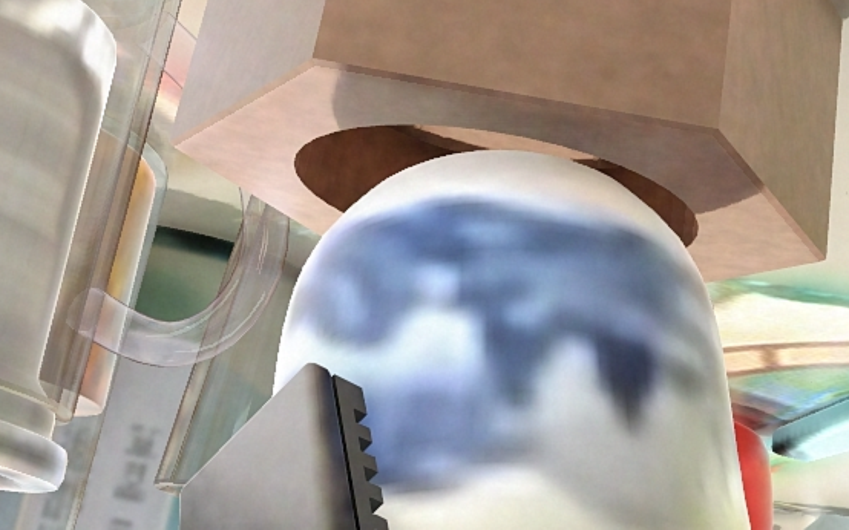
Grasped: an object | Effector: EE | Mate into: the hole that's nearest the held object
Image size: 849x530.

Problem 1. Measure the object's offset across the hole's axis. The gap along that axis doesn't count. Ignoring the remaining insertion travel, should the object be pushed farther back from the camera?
Yes.

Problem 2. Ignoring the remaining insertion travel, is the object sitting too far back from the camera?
No.

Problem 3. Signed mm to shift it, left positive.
1.5 mm

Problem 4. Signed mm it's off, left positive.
-1.5 mm

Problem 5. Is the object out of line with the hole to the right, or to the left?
right

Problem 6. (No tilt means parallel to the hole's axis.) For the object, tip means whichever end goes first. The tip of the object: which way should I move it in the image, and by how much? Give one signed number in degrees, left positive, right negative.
-8°

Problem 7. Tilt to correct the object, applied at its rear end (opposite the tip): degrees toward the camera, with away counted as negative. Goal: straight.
-17°
